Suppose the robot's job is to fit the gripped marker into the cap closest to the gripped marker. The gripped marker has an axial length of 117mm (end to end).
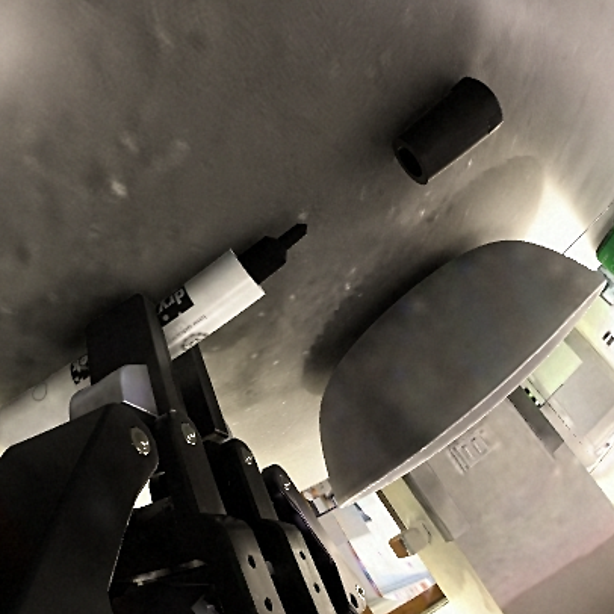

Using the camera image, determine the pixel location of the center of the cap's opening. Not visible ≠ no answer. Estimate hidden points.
(409, 161)
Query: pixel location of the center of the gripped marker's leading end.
(307, 224)
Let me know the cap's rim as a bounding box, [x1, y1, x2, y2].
[398, 146, 421, 177]
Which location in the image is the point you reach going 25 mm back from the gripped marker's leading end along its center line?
(236, 280)
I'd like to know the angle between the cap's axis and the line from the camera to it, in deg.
69°
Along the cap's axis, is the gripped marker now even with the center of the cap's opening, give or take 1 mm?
no
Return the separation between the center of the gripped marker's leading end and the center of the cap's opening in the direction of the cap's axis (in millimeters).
34.2 mm
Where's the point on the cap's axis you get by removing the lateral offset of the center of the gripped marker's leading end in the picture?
(314, 232)
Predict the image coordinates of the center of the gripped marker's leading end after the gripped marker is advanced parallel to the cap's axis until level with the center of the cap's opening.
(402, 155)
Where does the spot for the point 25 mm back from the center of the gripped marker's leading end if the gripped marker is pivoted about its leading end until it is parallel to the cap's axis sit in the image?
(232, 274)
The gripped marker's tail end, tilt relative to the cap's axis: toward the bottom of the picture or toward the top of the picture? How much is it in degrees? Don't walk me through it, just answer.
down, 5°
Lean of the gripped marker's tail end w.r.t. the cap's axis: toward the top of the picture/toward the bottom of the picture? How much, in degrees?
down, 5°
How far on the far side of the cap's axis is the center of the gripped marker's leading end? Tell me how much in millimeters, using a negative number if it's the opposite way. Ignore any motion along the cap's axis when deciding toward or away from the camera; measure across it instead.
+1.9
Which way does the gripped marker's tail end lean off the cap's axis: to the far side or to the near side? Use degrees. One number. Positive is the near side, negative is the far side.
+1
